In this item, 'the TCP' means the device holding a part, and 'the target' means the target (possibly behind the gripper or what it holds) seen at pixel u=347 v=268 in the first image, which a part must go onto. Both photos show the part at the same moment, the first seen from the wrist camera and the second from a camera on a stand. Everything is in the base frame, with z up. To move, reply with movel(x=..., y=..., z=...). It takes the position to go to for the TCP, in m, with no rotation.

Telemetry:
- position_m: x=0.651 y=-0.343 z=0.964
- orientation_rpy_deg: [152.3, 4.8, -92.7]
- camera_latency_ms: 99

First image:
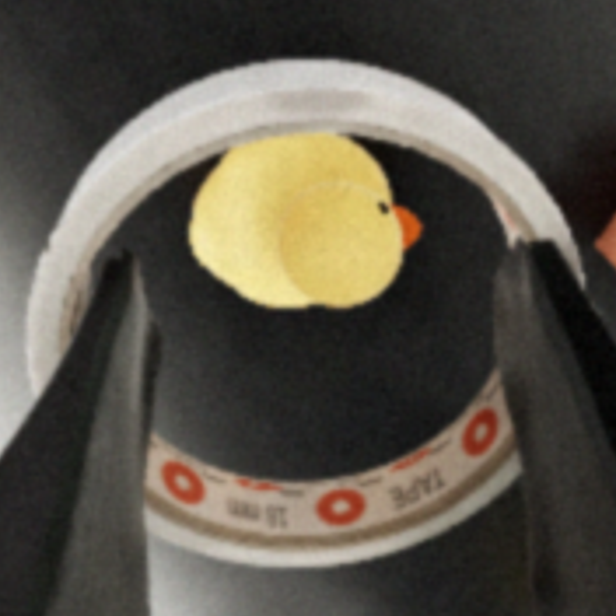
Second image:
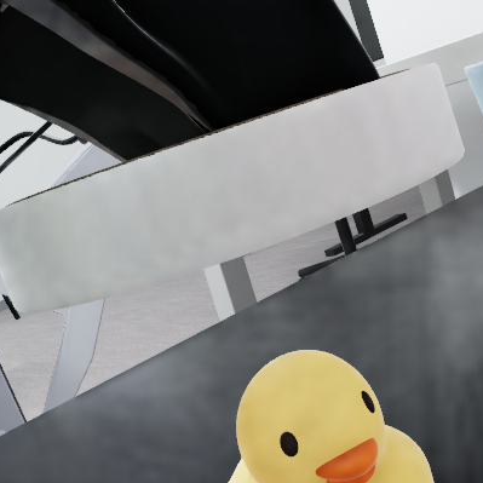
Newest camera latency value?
99 ms

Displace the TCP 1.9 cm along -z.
movel(x=0.651, y=-0.343, z=0.945)
